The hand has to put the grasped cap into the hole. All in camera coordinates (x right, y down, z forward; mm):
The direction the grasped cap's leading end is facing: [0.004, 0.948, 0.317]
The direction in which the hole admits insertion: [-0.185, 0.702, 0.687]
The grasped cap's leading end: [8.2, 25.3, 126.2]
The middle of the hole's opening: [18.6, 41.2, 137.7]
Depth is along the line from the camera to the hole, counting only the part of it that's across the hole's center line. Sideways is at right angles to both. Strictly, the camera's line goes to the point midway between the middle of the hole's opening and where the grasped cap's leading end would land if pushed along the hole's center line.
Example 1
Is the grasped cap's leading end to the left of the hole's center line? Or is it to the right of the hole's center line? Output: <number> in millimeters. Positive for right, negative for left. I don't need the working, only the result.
-13.7
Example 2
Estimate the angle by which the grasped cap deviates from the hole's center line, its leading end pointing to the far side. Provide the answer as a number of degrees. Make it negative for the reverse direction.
-19.8
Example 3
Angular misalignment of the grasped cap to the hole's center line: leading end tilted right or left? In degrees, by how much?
Right, 20.2°
